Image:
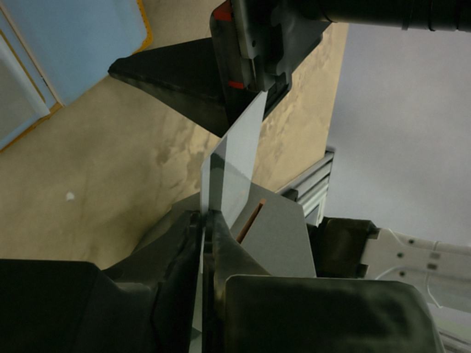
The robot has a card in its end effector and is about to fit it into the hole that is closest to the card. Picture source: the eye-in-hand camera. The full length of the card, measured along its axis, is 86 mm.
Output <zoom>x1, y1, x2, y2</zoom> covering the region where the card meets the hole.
<zoom>120, 50, 390, 320</zoom>
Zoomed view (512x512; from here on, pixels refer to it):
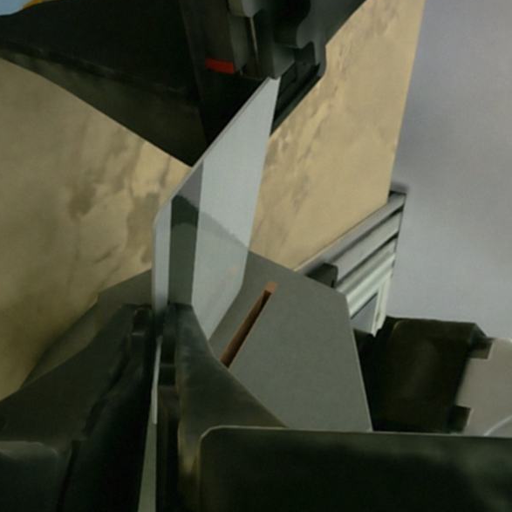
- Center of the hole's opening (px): [228, 356]
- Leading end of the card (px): [200, 351]
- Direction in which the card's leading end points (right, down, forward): [-0.08, 0.64, 0.77]
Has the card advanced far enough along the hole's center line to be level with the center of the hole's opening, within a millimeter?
No
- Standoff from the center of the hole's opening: 5 mm
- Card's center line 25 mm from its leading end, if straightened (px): [206, 305]
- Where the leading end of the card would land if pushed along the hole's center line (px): [198, 359]
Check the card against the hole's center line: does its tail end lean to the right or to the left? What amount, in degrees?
1° left
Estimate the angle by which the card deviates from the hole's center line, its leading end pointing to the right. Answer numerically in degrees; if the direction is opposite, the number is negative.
+1
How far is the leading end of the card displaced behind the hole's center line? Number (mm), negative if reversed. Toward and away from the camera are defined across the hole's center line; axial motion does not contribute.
-3
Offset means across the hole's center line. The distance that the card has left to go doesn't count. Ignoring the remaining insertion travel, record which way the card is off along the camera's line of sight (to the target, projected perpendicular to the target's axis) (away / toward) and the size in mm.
Toward, 3 mm
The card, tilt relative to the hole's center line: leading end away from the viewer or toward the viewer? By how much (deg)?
1° toward
